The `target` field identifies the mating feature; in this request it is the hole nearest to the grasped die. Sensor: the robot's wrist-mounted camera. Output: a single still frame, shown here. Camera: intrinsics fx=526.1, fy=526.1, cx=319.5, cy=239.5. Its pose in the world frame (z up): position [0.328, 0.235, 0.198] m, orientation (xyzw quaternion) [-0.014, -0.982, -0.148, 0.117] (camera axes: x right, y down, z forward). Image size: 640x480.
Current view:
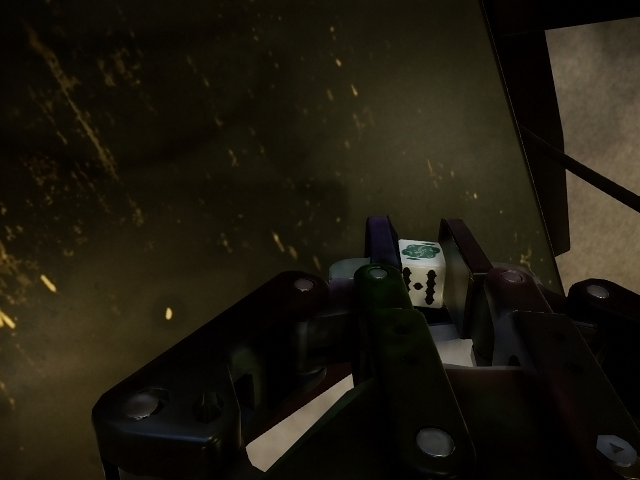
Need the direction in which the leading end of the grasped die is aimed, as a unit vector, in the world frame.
[-0.06, 0.98, -0.17]
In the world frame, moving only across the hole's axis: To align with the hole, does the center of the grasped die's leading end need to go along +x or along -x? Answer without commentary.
+x
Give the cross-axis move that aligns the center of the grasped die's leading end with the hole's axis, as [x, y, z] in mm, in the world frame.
[2.1, 0.0, 4.0]
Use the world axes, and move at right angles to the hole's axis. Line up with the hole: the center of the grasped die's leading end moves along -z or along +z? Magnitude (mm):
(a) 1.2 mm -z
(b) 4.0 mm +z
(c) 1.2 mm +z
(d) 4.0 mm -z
b
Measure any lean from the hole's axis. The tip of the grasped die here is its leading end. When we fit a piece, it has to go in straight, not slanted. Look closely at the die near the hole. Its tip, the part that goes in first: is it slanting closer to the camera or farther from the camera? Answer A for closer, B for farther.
B
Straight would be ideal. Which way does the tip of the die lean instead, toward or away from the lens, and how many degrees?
Away from the lens, 10°
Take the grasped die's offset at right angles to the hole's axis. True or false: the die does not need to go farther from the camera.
True
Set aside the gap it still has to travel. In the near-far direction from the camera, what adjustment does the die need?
Move it nearer the camera.
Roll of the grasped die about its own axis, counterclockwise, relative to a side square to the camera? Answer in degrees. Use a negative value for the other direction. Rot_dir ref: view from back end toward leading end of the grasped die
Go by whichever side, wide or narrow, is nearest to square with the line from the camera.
0
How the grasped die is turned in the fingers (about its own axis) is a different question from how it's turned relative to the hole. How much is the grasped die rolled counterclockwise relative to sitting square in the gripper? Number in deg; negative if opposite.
-11
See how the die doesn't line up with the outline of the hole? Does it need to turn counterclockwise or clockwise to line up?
counterclockwise
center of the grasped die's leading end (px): (417, 294)
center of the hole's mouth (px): (416, 312)
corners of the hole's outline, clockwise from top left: (381, 304), (429, 299), (452, 321), (401, 326)
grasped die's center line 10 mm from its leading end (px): (420, 267)
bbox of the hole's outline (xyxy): [381, 299, 452, 326]
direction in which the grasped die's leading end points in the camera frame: [0.01, 0.89, 0.46]
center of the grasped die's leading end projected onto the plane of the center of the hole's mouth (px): (416, 306)
